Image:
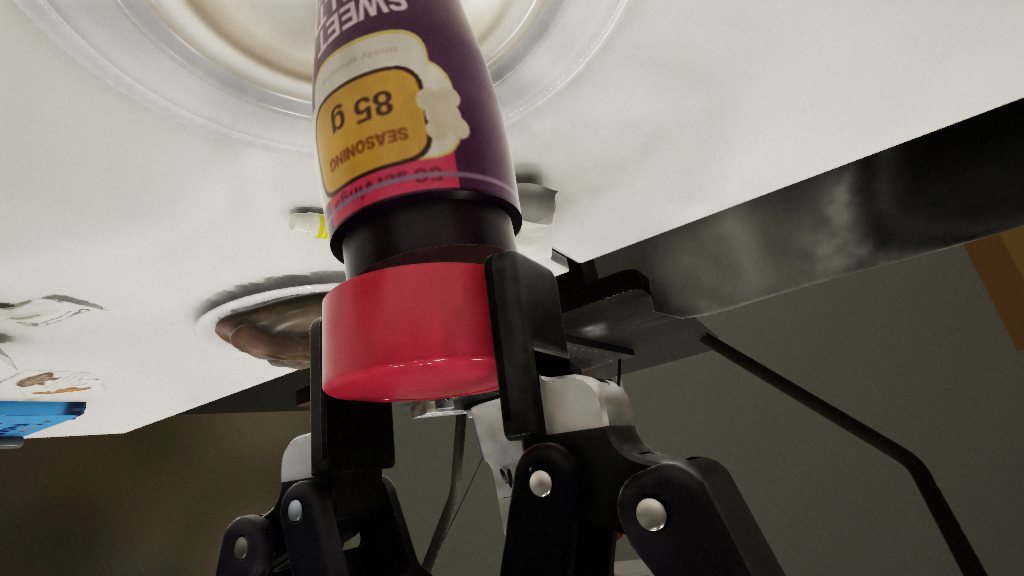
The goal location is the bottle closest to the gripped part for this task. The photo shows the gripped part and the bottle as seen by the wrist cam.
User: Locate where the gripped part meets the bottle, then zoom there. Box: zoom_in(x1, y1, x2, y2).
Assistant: zoom_in(270, 150, 600, 480)
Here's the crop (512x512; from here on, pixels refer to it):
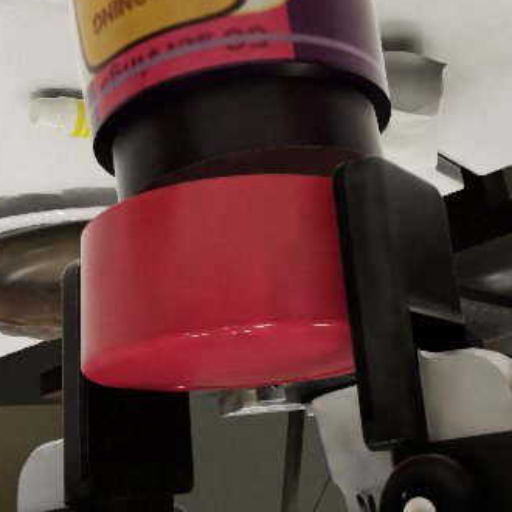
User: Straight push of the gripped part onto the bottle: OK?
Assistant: No. Swing the gripped part's tail end 5 deg right, pivoting on its leading end. Move the gripped part 0.002 m right. Then guide it straight on.
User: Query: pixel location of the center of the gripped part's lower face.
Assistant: (249, 234)
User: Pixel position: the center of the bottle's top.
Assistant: (258, 204)
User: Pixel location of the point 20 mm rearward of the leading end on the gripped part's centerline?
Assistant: (258, 362)
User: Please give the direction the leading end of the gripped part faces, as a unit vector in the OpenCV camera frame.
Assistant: [-0.12, -0.94, 0.32]
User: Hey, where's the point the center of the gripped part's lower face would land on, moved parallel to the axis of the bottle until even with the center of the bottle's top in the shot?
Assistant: (245, 206)
